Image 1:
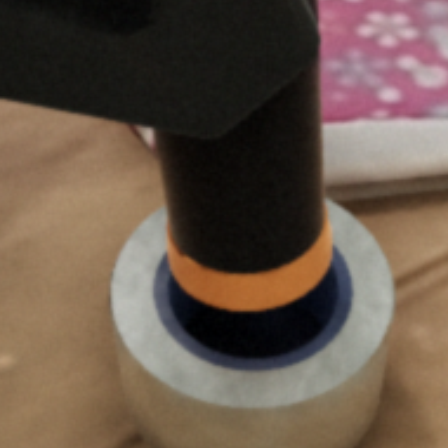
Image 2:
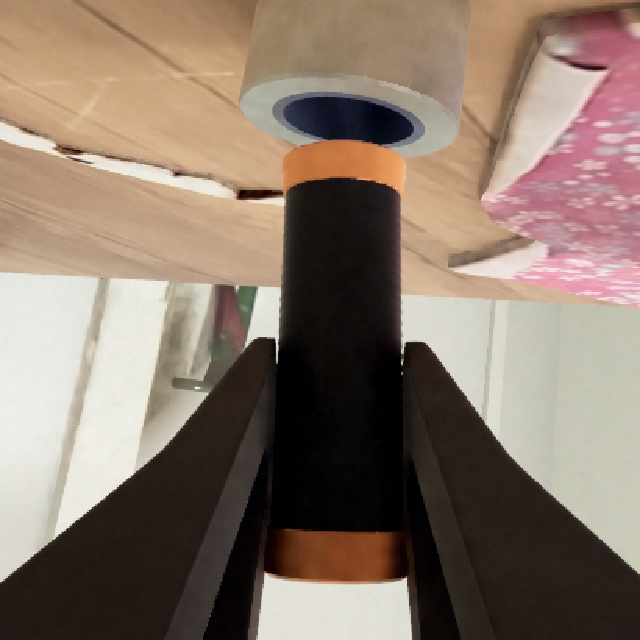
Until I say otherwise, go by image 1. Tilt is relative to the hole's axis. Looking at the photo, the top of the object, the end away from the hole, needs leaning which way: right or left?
right
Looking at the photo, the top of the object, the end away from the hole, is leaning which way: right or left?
left
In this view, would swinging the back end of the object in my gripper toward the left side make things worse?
Yes
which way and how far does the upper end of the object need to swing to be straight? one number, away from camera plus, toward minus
-6°
